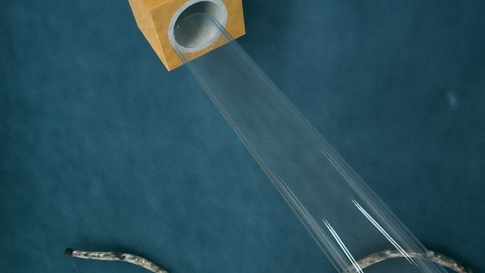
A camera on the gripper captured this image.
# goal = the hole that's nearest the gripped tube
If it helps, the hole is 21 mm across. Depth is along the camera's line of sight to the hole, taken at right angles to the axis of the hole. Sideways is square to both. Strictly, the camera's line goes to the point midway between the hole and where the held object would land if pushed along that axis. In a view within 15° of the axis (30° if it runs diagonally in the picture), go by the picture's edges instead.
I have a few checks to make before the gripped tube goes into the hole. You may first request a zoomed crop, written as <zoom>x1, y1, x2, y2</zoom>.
<zoom>80, 0, 340, 260</zoom>
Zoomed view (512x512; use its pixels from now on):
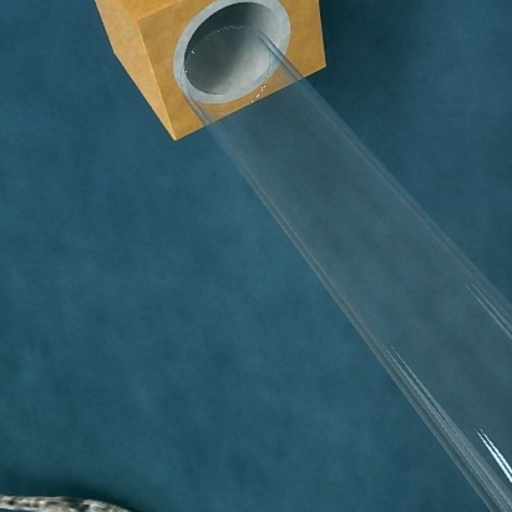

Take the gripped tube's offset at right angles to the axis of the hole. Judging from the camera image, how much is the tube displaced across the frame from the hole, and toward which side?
3.3 mm toward the left

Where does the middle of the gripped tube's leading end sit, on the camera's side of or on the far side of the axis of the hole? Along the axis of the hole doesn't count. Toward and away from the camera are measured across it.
Camera's side

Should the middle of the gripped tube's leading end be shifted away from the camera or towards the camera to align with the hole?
Away

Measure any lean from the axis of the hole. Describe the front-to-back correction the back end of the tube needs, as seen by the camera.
Leaning away from the camera

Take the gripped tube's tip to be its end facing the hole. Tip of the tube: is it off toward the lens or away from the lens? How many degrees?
Away from the lens, 6°
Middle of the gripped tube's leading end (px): [227, 70]
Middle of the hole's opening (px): [233, 50]
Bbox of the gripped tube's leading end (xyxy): [179, 23, 273, 114]
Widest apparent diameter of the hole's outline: 109 px
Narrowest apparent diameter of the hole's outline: 78 px
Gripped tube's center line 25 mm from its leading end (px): [288, 144]
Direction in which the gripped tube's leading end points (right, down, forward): [-0.48, -0.64, 0.60]
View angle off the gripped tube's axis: 40°
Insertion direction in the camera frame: [-0.51, -0.69, 0.51]
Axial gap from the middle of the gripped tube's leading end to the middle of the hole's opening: 5.5 mm
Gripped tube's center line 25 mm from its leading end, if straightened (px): [293, 154]
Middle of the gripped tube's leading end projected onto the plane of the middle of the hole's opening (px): [214, 54]
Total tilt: 6°
